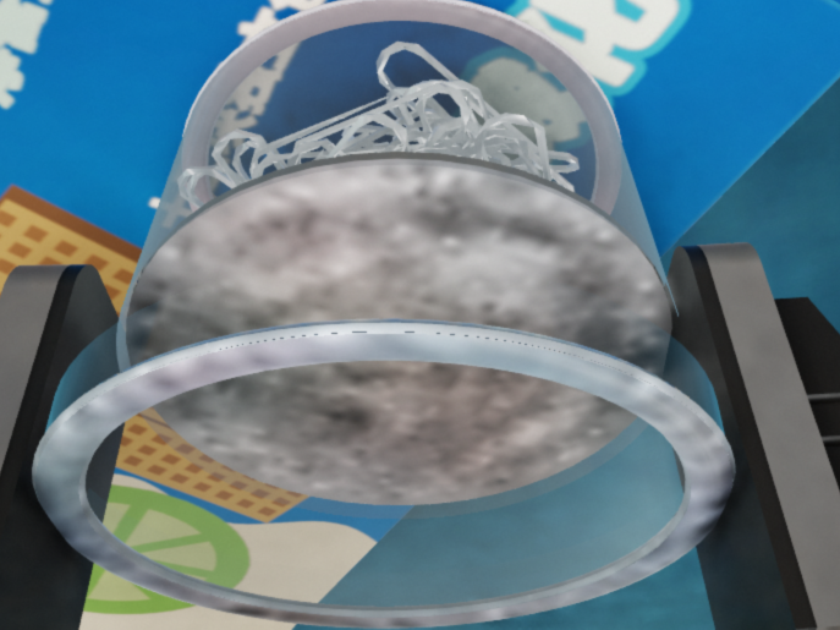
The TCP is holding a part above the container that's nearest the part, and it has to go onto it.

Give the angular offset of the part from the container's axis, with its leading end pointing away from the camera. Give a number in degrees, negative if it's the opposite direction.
-6.8
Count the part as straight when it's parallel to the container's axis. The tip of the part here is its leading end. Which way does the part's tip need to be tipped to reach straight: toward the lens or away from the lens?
Away from the lens, by 6.8°.
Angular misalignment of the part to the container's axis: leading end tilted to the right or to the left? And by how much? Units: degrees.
0.1° left
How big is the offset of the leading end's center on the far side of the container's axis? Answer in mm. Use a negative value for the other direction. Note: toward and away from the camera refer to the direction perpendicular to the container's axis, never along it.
-4.0
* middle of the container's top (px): (401, 362)
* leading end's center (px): (389, 453)
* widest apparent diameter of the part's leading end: 664 px
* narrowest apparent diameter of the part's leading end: 311 px
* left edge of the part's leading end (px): (61, 452)
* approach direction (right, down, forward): [-0.02, -0.66, 0.75]
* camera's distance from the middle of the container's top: 10.9 cm
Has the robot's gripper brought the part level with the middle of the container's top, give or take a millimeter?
no
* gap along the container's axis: 13.5 mm
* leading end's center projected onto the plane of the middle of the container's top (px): (392, 338)
